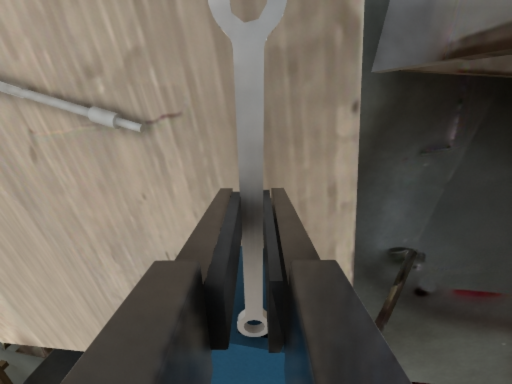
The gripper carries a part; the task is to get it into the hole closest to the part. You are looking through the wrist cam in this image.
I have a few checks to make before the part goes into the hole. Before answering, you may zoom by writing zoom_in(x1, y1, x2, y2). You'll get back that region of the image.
zoom_in(180, 200, 350, 370)
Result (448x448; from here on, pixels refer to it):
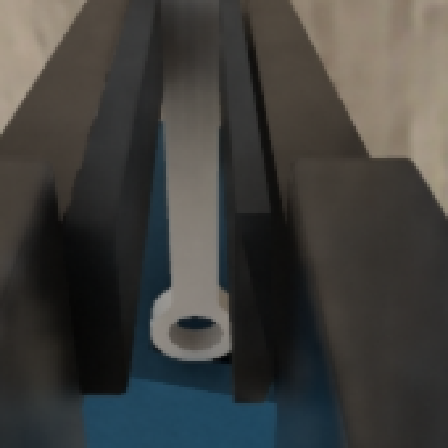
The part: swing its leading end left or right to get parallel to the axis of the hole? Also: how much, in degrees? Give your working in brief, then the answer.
Leading end at x=196, y=350
50 mm back along its center line: x=189, y=122
If it were straight, that would be at x=196, y=119
The difference has a component of 6.8 px left
At about 7.38 px/mm, that's 6.8 / 7.38 = 0.9 mm
Its tail end leans asin(0.9 / 50) = 1° that way, so its leading end points right
So: 1° left
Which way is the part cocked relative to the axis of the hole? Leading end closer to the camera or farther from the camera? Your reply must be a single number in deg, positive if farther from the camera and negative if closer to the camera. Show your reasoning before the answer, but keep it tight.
If it were straight, the part would be seen about 32° from end-on
It's seen about 32° from end-on
Its tail end leans 32 - 32 = 0°
So: 0
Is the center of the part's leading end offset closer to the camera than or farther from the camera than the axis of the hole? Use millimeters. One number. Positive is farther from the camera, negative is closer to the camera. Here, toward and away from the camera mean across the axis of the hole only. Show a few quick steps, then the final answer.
Leading end at x=196, y=350, hole at x=192, y=345
Gap along the axis ≈ 2.8 mm
Pushed straight in, it lands at x=196, y=360
Its miss has a component of 15.7 px closer to the camera
Scale that way ≈ 5.69 px/mm
Offset = 15.7 / 5.69 = 2.8 mm
So: -2.8
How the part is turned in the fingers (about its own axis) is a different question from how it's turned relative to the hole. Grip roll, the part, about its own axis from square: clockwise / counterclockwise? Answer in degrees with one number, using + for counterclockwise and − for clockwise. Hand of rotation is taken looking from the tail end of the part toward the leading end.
0
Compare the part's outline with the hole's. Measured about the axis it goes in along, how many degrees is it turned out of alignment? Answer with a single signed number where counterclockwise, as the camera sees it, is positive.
+9 degrees
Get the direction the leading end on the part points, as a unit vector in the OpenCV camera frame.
[0.01, 0.90, 0.44]
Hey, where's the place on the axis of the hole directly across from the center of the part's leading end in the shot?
x=192, y=335
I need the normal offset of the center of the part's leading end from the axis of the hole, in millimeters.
2.8
